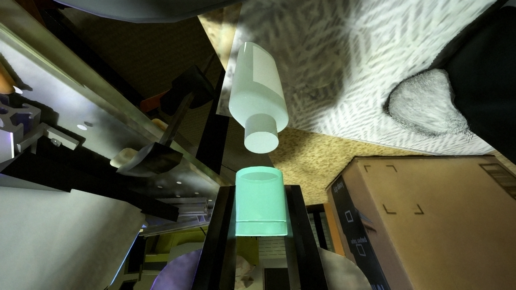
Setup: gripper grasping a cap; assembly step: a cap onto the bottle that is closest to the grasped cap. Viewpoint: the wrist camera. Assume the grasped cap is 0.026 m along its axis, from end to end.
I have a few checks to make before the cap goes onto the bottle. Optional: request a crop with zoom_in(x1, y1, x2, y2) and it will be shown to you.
zoom_in(170, 110, 330, 270)
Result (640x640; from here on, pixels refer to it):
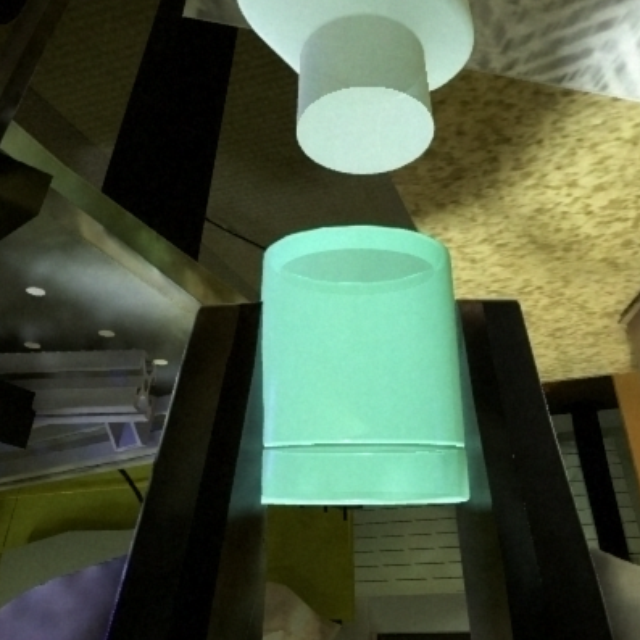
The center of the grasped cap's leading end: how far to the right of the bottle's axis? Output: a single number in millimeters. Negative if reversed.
-2
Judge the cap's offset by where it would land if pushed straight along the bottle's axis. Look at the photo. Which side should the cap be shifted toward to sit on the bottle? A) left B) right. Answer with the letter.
B
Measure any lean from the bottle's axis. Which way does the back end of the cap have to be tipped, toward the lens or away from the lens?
Toward the lens
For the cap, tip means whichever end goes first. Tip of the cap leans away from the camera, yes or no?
No
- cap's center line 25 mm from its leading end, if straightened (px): [363, 492]
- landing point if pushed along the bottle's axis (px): [354, 165]
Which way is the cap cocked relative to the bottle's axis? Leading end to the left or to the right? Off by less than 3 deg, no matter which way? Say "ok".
ok
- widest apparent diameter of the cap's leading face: 186 px
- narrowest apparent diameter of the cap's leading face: 59 px
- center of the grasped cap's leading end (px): [356, 257]
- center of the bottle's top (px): [365, 134]
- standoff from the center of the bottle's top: 14 mm
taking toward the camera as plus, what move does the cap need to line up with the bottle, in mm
+7 mm
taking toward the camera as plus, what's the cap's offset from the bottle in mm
-7 mm
